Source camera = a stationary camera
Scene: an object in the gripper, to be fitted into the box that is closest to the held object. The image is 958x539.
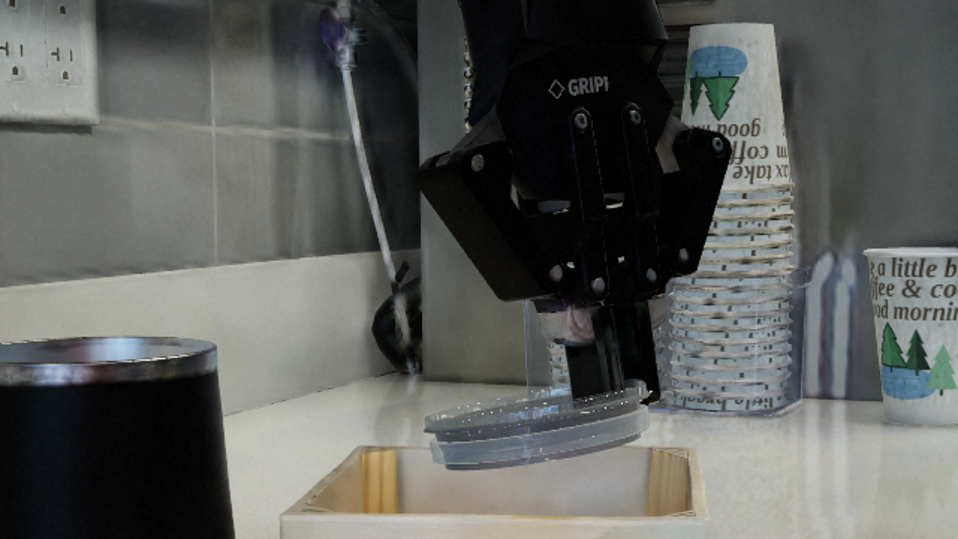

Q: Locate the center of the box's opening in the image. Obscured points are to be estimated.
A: (510, 479)
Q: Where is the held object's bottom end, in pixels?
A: (542, 451)
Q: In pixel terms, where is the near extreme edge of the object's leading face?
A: (542, 462)
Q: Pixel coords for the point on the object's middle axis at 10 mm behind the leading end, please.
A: (538, 422)
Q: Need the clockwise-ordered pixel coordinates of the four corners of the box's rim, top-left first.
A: (293, 514), (368, 448), (688, 451), (694, 521)
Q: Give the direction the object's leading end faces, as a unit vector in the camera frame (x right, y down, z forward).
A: [0.16, 0.99, -0.02]
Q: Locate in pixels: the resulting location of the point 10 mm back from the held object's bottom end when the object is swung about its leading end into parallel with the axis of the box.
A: (542, 422)
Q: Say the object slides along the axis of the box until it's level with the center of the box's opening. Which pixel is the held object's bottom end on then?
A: (543, 481)
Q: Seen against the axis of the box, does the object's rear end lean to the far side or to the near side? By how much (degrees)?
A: 4° to the far side
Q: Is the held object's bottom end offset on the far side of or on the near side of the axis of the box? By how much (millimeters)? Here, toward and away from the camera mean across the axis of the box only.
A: Hard to tell from this view: probably between 9.0 mm to the near side and 3.0 mm to the far side. A closer look or another angle would help.
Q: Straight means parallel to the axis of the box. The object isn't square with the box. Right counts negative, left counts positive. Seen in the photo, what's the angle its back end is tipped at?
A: 9°
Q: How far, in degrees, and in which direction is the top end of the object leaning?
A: 9° to the left
